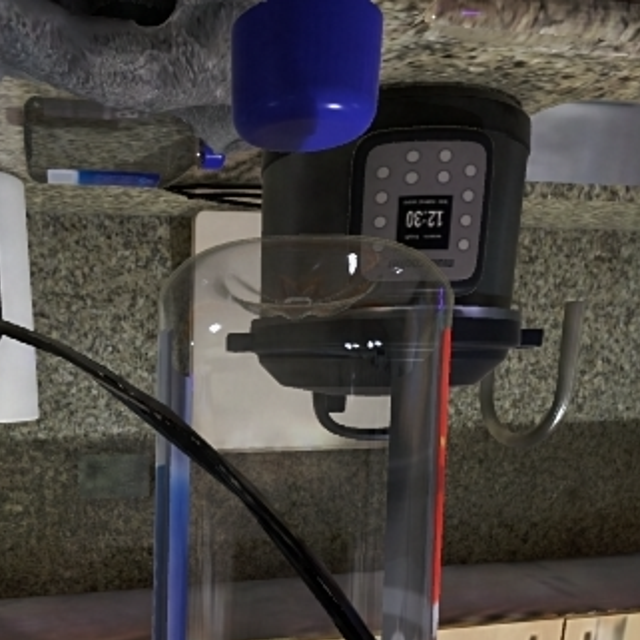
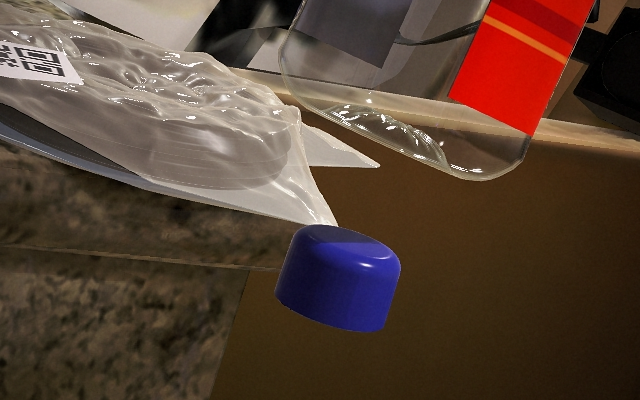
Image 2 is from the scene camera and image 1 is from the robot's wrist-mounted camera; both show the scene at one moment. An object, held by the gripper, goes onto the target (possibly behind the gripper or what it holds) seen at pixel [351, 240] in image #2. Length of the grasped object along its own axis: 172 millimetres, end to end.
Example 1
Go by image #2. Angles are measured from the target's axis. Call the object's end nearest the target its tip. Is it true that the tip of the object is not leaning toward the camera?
No
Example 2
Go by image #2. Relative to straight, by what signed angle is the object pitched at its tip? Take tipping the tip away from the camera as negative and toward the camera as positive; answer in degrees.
+11°
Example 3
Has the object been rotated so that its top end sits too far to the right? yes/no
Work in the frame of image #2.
yes
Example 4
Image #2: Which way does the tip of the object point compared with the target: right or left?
Left
